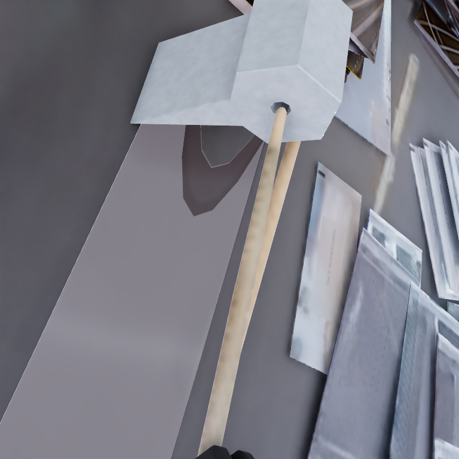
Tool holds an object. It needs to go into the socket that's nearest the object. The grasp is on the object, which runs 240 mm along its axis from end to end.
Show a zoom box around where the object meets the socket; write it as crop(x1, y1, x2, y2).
crop(230, 80, 340, 190)
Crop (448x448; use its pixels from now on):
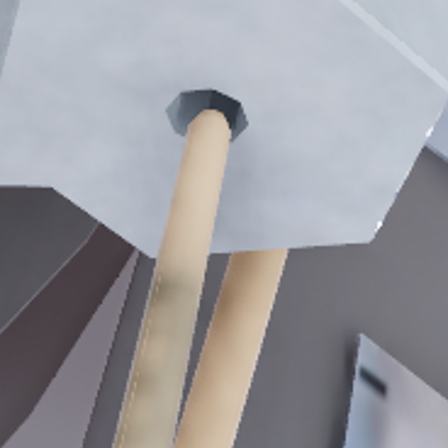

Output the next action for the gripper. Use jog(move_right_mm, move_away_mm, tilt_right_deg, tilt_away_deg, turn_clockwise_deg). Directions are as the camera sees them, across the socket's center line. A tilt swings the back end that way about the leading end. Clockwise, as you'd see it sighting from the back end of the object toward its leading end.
jog(-0.4, 2.4, 1, -8, 0)

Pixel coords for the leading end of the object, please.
x=212, y=117

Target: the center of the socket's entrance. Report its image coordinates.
x=206, y=117

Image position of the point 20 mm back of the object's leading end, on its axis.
x=162, y=351

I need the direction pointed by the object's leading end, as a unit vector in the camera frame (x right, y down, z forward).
[0.21, -0.91, 0.35]

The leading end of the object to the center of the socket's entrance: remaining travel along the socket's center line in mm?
2.0 mm

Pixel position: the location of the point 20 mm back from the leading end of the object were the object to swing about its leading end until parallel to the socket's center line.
x=171, y=332

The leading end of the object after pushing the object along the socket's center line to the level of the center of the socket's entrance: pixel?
x=216, y=97
